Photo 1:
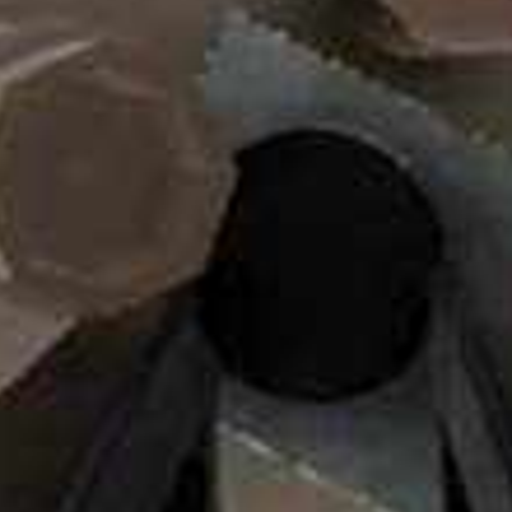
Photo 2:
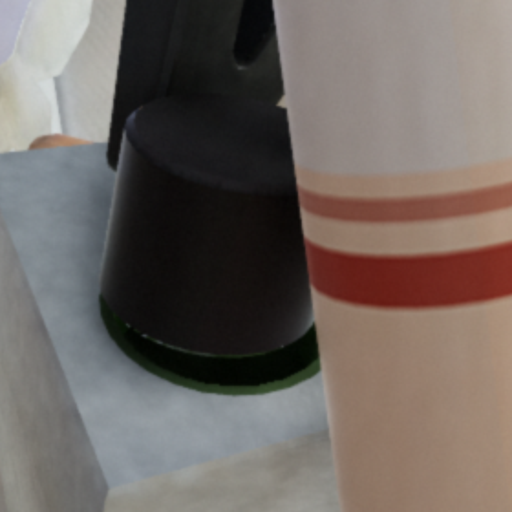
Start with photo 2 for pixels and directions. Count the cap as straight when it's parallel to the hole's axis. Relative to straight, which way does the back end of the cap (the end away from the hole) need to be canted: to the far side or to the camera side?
Camera side
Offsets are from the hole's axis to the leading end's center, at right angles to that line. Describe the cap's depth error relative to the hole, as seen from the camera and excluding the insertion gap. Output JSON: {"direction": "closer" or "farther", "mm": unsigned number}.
{"direction": "closer", "mm": 1.6}
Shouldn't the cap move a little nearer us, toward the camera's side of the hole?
No
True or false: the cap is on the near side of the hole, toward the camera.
True
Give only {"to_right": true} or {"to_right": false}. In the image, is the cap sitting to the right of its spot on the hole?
{"to_right": false}
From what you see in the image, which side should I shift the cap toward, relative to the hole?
The right
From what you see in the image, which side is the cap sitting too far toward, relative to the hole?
The left
